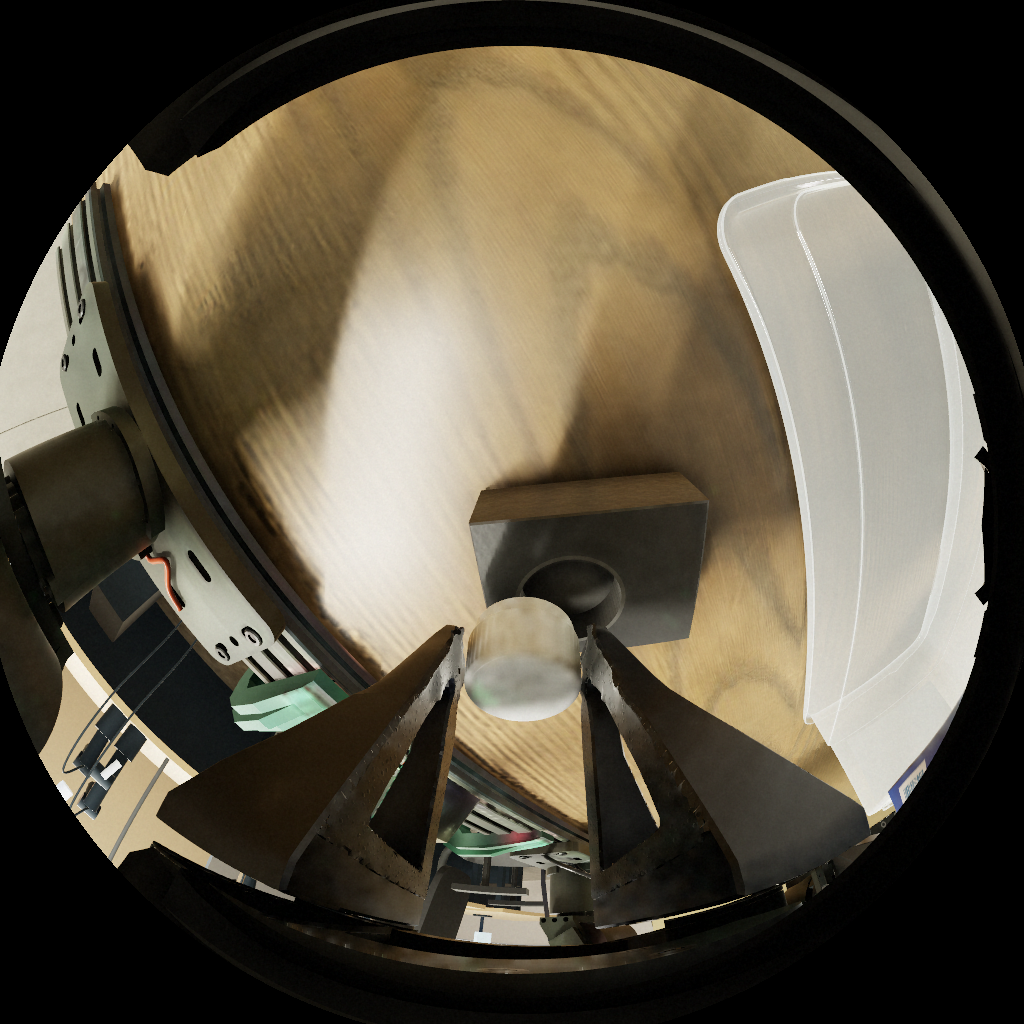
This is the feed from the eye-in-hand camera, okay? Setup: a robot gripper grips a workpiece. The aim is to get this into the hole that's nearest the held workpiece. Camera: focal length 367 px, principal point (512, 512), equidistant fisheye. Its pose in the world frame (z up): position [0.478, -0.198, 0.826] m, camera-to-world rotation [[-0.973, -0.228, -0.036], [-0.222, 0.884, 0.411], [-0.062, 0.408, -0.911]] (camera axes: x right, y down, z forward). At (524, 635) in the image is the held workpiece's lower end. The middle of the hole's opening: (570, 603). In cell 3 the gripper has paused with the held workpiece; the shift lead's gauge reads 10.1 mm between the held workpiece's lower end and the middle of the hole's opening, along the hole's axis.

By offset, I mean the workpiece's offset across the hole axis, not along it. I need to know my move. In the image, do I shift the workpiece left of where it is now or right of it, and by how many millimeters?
Right of it, 14 mm
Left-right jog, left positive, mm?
-14 mm
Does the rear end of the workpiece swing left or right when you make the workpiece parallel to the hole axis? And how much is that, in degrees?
1° left
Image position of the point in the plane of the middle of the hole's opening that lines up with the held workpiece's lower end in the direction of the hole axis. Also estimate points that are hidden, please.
(525, 613)
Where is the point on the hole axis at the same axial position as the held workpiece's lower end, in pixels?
(573, 624)
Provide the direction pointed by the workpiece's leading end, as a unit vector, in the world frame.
[0.02, 0.02, -1.00]
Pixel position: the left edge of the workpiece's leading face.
(474, 636)
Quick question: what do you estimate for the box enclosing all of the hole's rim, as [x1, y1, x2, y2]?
[519, 559, 621, 639]
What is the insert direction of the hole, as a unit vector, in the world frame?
[0.00, 0.00, -1.00]
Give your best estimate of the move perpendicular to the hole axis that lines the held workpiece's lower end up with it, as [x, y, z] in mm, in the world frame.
[-12.4, -7.6, 0.0]
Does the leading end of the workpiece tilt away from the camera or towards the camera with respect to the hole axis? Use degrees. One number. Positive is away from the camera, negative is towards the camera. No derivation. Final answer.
1
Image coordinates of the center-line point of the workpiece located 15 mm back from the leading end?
(523, 673)
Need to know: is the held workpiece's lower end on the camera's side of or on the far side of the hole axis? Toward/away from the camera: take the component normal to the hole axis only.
Far side
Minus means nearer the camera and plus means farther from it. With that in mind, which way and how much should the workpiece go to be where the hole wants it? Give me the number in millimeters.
-4 mm
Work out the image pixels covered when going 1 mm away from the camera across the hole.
2.5
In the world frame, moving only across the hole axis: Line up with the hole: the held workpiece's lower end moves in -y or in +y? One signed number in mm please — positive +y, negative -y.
-8
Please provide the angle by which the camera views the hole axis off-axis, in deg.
39
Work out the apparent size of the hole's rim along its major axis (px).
103
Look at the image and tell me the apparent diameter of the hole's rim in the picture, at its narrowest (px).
79
